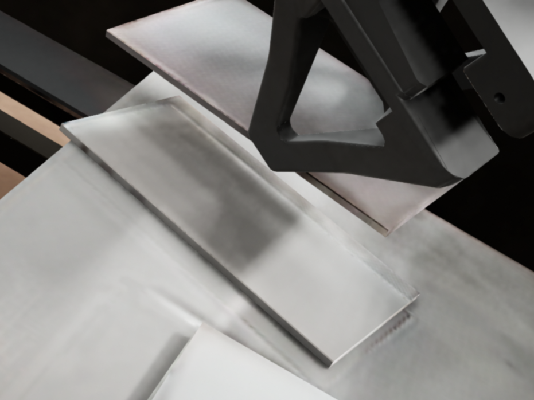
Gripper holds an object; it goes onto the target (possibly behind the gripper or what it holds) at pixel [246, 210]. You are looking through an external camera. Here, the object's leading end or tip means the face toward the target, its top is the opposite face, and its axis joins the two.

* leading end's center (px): [295, 100]
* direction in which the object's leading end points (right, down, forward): [-0.25, 0.73, 0.63]
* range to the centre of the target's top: 30.1 cm
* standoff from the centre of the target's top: 34 mm
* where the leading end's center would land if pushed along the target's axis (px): [252, 181]

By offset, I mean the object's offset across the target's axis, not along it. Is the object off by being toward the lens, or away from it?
Away from the lens, 19 mm.

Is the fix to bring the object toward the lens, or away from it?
Toward the lens, 19 mm.

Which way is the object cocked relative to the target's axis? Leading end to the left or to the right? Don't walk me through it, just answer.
right

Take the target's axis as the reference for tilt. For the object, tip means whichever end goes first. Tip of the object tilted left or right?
Right

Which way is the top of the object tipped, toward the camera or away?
toward

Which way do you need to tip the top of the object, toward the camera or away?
away

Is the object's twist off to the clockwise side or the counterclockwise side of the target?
clockwise

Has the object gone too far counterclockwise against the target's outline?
No
